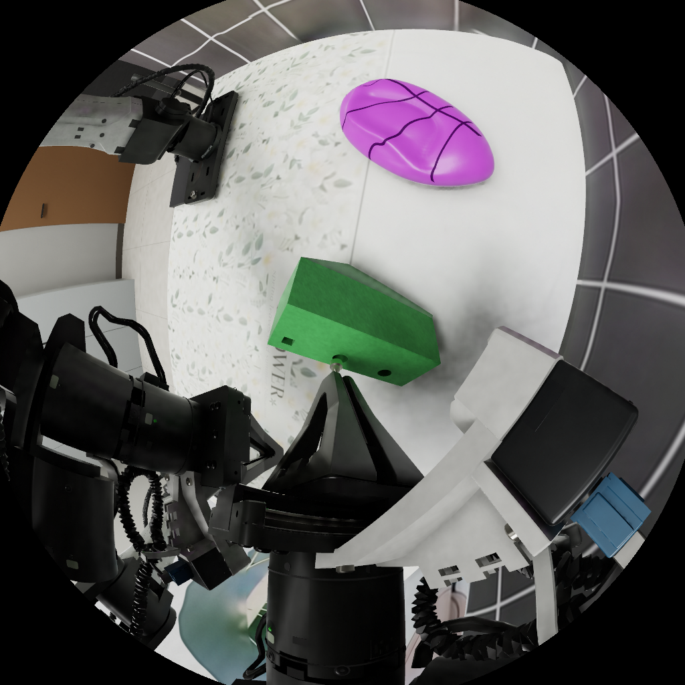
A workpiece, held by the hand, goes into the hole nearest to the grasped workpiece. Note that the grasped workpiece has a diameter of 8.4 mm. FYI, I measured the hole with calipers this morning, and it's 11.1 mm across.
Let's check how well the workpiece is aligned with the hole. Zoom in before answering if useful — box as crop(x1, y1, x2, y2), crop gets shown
crop(300, 300, 400, 400)
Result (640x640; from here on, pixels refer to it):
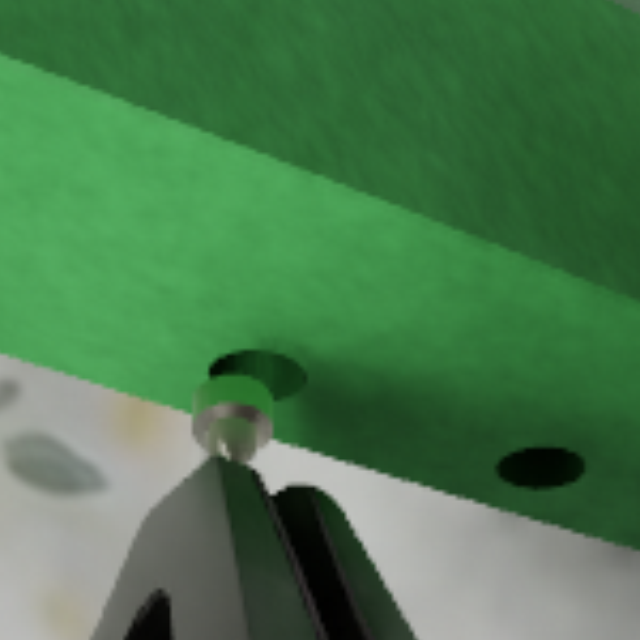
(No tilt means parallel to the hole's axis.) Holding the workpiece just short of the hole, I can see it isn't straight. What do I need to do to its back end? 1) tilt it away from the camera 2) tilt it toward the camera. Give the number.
1
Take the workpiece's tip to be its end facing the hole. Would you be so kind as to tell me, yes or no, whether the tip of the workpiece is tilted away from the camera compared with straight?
Yes
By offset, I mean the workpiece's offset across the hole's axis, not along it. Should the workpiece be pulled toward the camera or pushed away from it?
pushed
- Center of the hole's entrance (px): [257, 376]
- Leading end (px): [232, 402]
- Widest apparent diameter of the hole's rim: 98 px
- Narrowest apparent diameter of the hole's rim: 51 px
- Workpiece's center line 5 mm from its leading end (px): [232, 437]
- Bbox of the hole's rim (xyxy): [208, 350, 306, 401]
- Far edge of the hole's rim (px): [255, 401]
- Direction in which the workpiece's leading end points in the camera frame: [-0.01, -0.67, 0.74]
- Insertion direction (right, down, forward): [0.06, -0.82, 0.57]
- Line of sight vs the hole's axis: 58.9 degrees
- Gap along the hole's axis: 8.9 mm
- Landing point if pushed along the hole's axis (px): [238, 330]
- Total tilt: 13.3 degrees
